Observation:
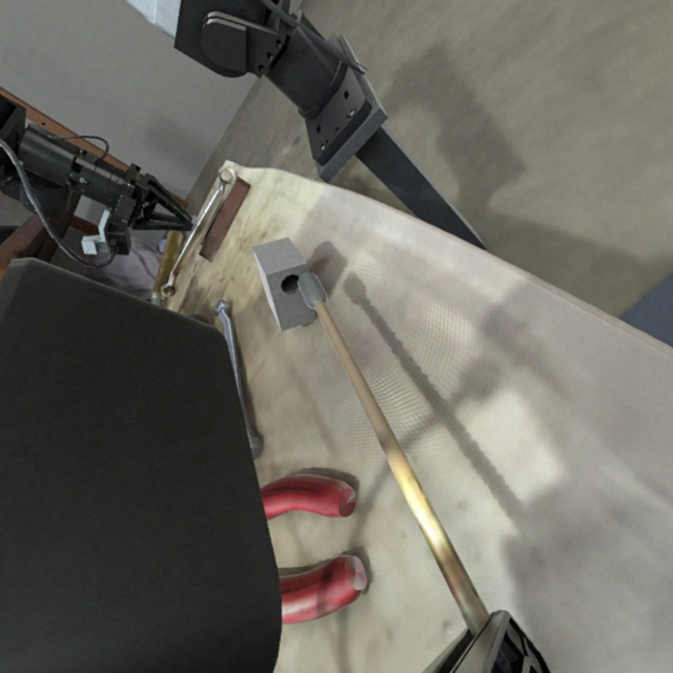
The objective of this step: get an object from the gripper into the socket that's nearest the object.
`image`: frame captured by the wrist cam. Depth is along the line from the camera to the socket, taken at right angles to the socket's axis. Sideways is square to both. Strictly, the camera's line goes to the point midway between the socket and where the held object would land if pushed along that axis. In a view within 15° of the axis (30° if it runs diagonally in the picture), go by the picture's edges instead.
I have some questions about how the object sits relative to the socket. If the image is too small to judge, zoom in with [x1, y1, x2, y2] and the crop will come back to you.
[250, 220, 370, 340]
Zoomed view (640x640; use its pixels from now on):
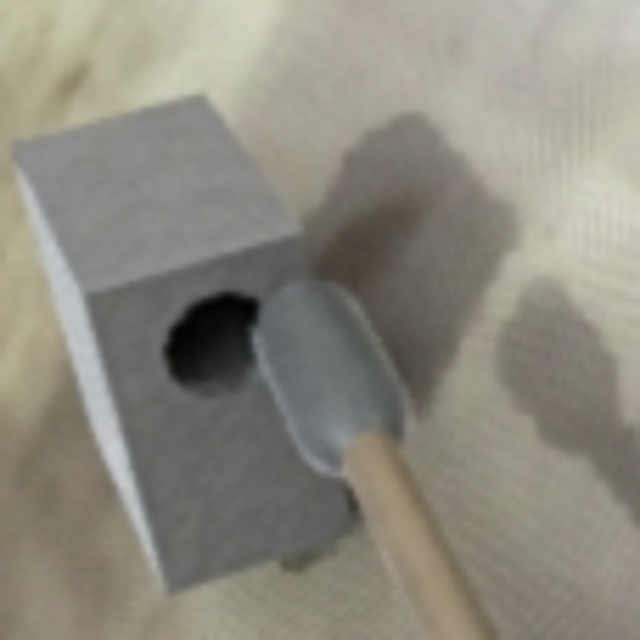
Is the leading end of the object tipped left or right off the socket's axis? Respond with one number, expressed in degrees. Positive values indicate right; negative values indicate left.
4
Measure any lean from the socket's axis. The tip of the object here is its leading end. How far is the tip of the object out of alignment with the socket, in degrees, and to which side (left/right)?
4 degrees, right
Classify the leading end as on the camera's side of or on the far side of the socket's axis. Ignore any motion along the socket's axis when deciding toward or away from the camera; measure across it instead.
Camera's side
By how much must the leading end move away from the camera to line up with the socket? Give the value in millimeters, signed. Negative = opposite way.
2.6
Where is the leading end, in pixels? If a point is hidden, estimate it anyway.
(306, 328)
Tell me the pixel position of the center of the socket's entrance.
(222, 346)
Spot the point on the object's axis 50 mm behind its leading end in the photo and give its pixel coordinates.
(431, 577)
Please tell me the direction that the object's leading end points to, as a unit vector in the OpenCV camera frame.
[-0.32, -0.63, 0.70]
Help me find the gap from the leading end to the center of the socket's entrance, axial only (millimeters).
10.2 mm
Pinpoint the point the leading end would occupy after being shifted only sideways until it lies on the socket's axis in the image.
(245, 386)
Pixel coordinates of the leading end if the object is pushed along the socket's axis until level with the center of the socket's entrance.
(281, 289)
